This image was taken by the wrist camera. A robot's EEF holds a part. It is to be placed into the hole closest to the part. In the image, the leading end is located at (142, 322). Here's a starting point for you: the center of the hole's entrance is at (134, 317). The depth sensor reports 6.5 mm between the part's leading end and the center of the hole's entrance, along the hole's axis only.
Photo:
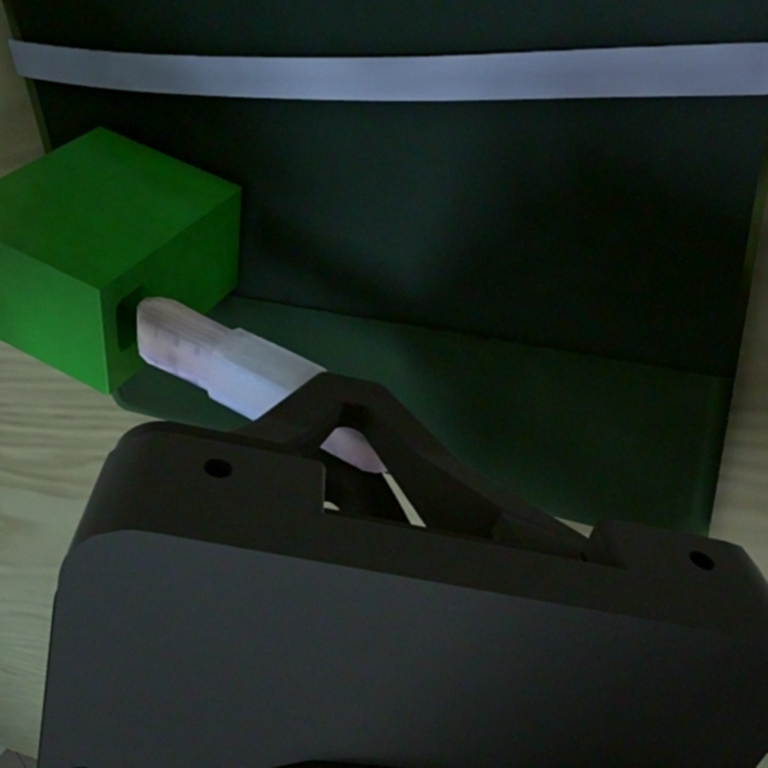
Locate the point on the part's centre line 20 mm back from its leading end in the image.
(219, 360)

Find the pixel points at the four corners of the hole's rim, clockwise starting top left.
(114, 304), (149, 278), (151, 328), (119, 355)

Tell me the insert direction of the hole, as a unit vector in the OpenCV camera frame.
[-0.88, -0.41, 0.23]

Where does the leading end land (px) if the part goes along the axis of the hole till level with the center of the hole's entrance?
(119, 311)

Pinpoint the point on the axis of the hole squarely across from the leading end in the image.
(157, 328)

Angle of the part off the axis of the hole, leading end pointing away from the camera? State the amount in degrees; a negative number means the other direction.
-2

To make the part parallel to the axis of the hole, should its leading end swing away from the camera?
yes

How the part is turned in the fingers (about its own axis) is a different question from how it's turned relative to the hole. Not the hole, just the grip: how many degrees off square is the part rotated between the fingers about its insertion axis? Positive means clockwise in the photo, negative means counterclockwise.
-14°

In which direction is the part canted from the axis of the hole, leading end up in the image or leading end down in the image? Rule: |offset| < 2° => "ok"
ok

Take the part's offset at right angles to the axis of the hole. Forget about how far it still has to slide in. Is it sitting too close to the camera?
Yes

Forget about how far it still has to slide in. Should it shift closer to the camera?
No
